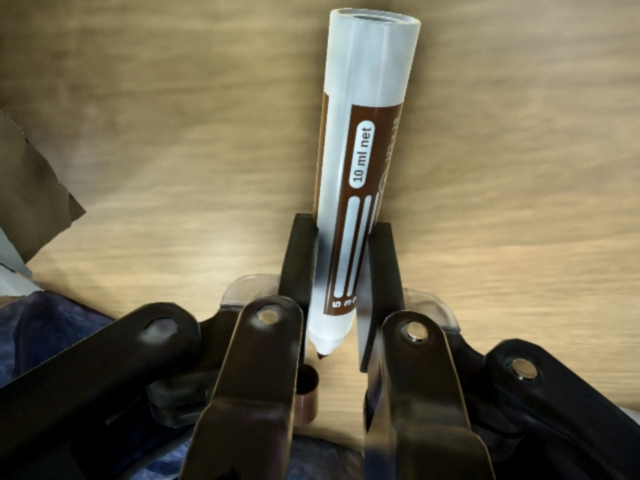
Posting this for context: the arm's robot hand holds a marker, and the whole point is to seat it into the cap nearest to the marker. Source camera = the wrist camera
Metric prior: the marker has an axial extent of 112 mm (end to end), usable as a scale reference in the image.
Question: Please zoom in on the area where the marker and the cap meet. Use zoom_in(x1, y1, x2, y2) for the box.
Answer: zoom_in(240, 290, 430, 480)
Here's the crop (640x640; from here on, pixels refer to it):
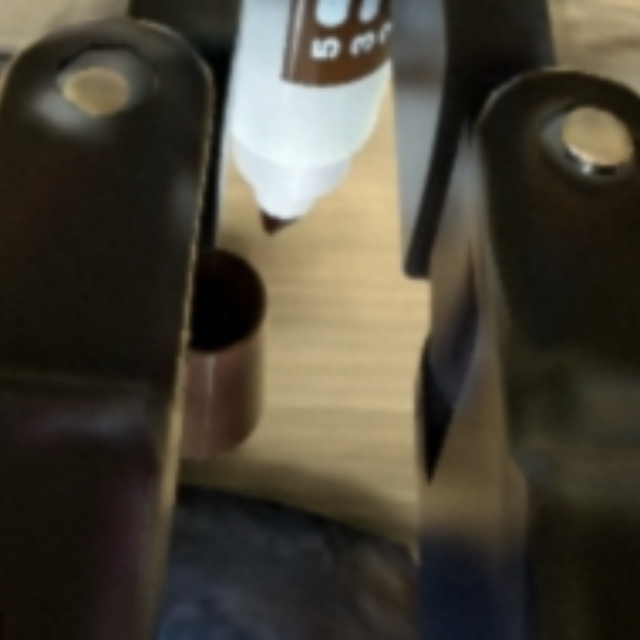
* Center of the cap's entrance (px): [207, 298]
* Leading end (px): [282, 227]
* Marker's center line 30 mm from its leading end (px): [311, 39]
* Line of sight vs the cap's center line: 31°
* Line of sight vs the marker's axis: 36°
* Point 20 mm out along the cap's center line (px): [217, 203]
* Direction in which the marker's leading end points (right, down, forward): [-0.09, 0.79, 0.60]
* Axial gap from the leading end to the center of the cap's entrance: 24.2 mm
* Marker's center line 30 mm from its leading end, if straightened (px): [311, 46]
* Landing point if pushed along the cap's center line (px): [263, 342]
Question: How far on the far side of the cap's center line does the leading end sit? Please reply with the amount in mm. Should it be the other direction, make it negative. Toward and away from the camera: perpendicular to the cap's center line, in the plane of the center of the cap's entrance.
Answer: -4.8
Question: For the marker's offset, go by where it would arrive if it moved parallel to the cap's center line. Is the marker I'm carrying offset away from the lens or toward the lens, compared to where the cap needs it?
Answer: It's offset toward the lens.
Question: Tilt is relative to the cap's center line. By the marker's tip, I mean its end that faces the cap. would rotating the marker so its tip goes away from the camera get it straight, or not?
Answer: yes
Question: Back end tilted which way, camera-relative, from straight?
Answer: Away from the camera.
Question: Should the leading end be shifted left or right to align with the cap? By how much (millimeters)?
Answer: Left, 7.7 mm
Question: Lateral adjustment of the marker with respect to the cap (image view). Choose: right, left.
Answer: Left
